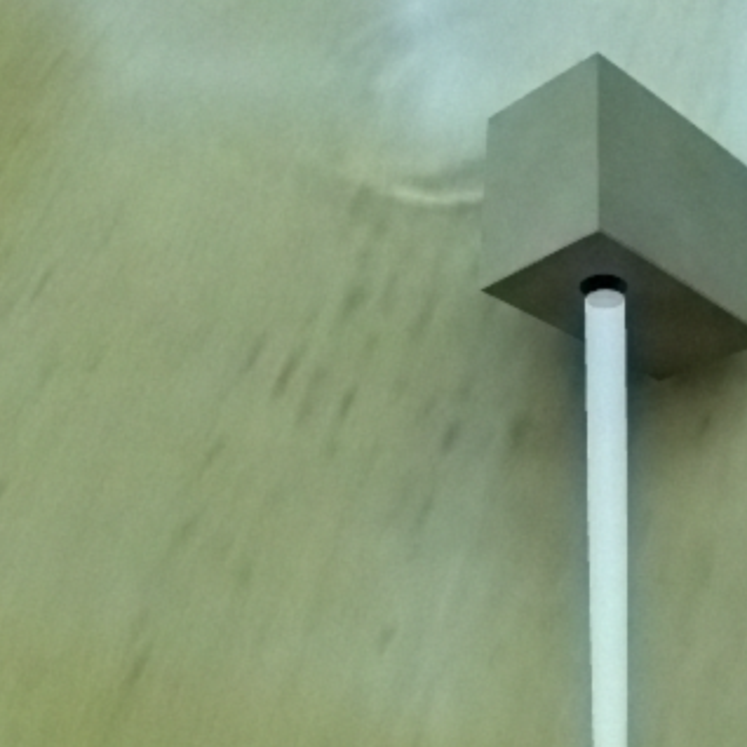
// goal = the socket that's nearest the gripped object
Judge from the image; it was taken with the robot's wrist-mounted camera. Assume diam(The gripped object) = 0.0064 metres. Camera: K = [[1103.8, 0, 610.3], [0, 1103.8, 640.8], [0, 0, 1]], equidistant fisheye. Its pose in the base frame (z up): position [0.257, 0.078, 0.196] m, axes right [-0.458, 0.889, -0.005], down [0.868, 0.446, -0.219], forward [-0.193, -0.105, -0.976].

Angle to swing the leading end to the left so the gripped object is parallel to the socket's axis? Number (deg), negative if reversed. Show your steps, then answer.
Leading end at [605, 299]
50 mm back along its center line: [608, 584]
If it were straight, that would be at [607, 584]
The difference has a component of 1.3 px to the right
At about 6.54 px/mm, that's 1.3 / 6.54 = 0.2 mm
Its rear end leans asin(0.2 / 50) = 0° that way
So: 0
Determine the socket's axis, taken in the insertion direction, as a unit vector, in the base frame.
[-0.89, -0.46, 0.00]
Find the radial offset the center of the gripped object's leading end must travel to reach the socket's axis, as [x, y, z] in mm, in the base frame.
[0.1, -0.2, 3.2]
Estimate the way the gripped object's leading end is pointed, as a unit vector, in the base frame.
[-0.88, -0.47, 0.00]
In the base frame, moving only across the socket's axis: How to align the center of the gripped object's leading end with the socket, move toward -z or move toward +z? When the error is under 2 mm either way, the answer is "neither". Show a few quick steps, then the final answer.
Move to the right ≈ -0.3 mm, along [-0.46, 0.89, -0.01]
Move further from the camera ≈ -3.2 mm, along [0.00, -0.01, -1.00]
z: -0.3 × -0.01 + -3.2 × -1.0 = 3.2 mm
So: +z
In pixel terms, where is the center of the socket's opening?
[603, 286]
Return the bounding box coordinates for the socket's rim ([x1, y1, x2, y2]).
[579, 274, 627, 299]
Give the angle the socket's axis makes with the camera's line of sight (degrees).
59°
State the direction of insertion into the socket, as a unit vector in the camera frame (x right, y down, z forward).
[-0.01, -0.98, 0.22]
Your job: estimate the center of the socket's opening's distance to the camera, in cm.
18.6 cm
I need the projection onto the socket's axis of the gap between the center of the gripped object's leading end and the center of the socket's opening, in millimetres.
0.5 mm
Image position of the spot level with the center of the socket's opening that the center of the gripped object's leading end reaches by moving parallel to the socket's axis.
[605, 296]
